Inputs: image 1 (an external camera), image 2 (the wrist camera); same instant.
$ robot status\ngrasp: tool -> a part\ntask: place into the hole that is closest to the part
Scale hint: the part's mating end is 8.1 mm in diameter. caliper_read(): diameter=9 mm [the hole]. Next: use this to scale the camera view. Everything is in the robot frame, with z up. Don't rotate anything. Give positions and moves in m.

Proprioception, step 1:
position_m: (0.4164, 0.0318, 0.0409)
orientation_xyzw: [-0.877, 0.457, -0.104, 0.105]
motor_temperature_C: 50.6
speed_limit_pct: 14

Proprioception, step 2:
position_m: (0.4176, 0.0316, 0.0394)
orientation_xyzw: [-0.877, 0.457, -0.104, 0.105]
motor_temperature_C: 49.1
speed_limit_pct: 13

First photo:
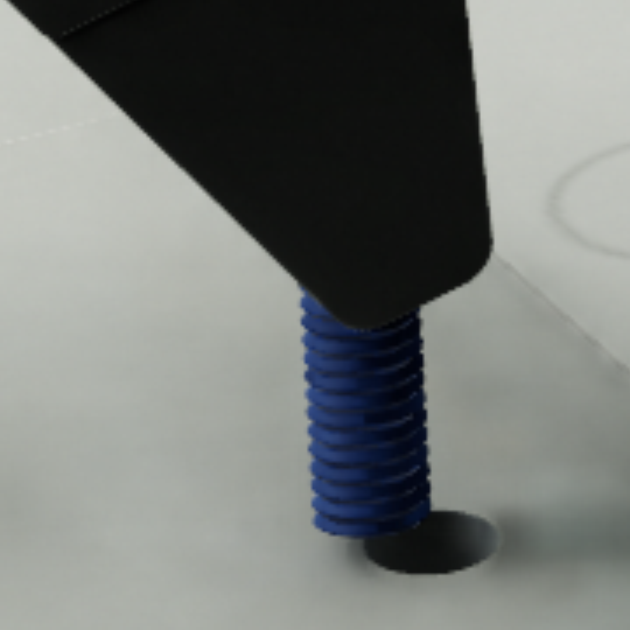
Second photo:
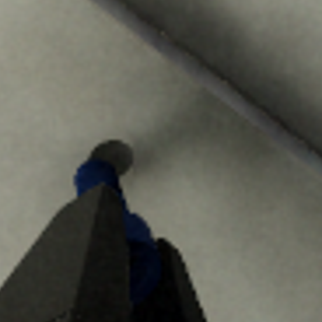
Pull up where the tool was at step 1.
(0.4164, 0.0318, 0.0409)
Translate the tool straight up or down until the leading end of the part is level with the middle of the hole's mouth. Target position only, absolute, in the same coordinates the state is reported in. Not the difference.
(0.4176, 0.0316, 0.0373)
